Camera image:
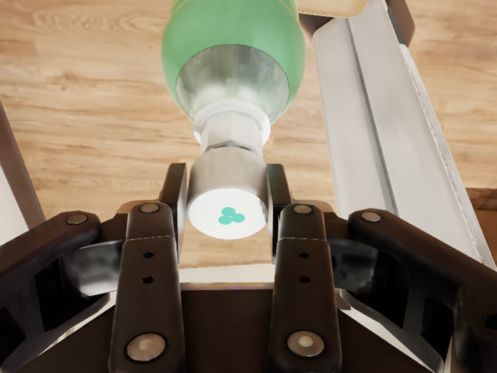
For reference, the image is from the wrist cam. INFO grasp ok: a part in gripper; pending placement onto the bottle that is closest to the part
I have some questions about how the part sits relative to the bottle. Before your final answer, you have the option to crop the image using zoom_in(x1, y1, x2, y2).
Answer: zoom_in(170, 110, 290, 230)
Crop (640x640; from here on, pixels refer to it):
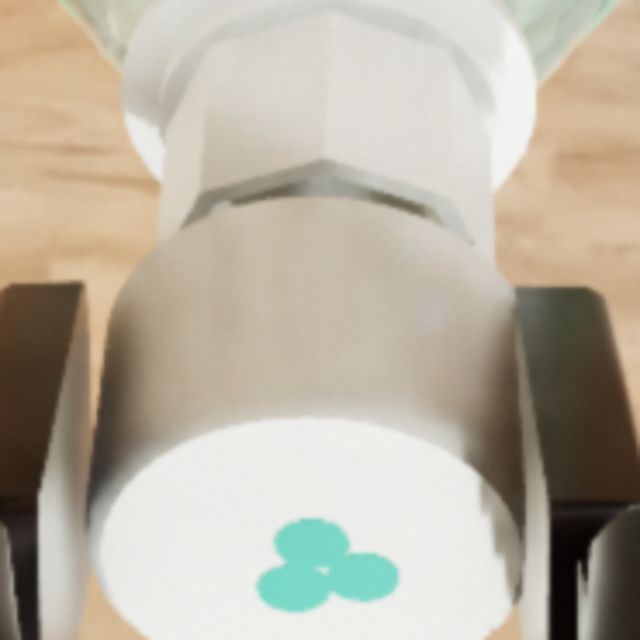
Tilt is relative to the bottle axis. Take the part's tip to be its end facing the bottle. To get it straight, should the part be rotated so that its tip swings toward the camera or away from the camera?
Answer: Toward the camera
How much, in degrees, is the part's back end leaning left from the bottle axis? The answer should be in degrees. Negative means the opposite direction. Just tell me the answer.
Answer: 0
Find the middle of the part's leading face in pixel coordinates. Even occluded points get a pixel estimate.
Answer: [318, 356]
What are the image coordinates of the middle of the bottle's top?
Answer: [325, 282]
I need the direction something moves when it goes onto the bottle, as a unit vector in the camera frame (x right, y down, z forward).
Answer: [0.01, -0.77, 0.64]
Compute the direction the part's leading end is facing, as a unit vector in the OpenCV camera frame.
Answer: [0.00, -0.72, 0.69]
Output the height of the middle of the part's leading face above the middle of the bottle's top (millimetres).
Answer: 7
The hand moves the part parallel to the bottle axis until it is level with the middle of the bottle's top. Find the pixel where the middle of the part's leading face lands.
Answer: [322, 281]
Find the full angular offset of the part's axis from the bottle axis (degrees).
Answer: 4
